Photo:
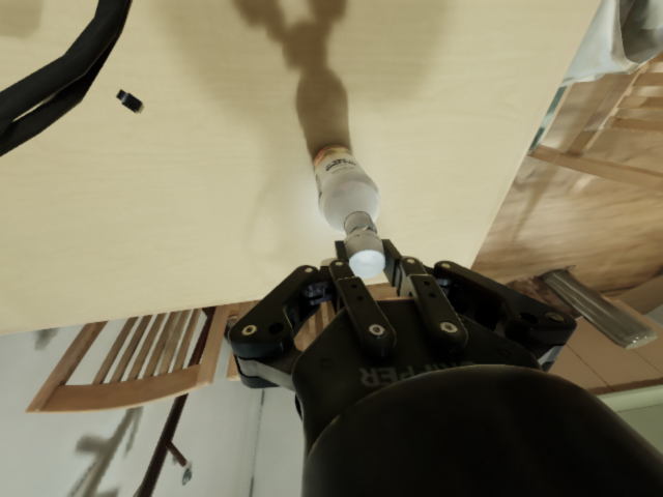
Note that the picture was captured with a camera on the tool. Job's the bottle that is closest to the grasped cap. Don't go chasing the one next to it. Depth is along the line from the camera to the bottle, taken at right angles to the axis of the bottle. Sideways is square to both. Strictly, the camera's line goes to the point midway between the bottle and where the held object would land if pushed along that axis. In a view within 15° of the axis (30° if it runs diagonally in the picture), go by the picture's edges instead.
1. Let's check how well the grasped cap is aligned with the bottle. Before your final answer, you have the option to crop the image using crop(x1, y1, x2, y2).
crop(290, 190, 400, 300)
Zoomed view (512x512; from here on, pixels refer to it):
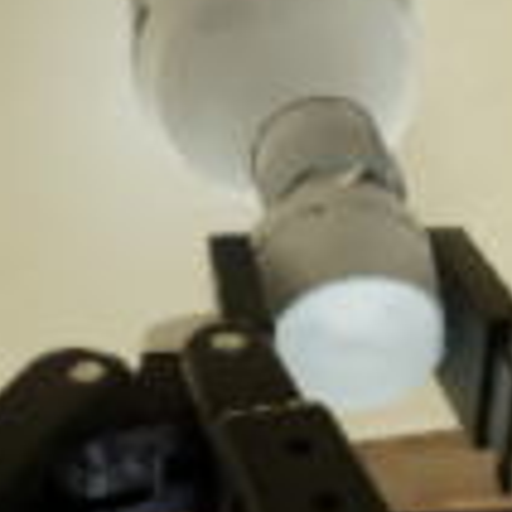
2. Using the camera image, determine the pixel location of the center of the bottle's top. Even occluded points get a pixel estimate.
(340, 214)
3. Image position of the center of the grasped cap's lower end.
(333, 258)
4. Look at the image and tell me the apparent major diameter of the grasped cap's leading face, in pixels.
188 px
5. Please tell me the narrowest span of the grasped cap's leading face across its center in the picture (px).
145 px
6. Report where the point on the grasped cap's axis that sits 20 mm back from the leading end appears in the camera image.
(352, 335)
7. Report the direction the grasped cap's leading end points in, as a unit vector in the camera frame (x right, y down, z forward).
[-0.04, -0.62, 0.78]
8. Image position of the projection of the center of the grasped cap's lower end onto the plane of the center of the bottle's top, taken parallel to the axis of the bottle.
(318, 220)
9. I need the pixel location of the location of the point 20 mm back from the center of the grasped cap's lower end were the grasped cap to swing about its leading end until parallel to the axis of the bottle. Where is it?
(362, 334)
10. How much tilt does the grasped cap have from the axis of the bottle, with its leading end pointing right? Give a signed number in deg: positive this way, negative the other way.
4
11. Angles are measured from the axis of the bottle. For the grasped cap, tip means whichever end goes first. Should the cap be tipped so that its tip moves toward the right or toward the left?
Its tip should move toward the left.
